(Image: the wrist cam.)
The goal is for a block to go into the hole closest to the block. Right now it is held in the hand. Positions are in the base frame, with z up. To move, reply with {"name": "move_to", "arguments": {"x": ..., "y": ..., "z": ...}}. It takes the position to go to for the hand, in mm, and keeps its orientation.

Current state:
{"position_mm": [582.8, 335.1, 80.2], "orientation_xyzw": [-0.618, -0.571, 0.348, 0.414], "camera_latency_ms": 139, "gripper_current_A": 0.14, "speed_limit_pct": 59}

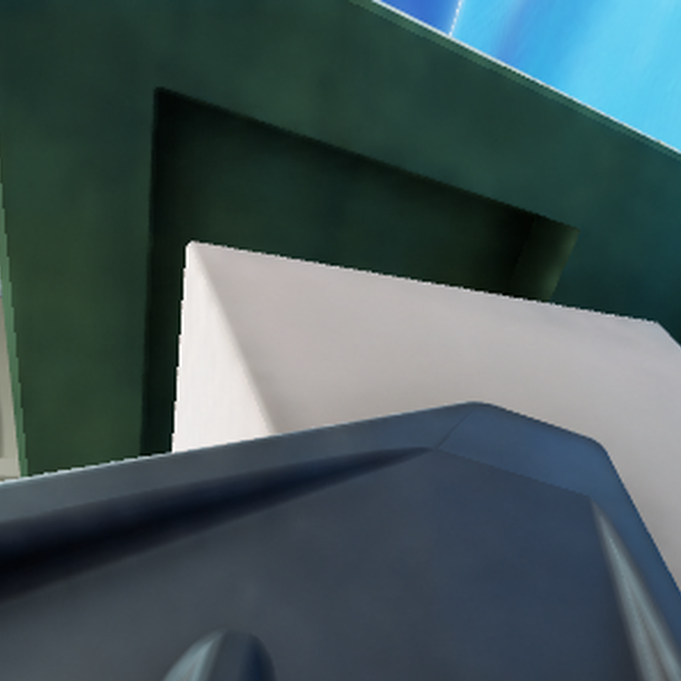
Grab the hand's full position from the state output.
[582.8, 335.1, 80.2]
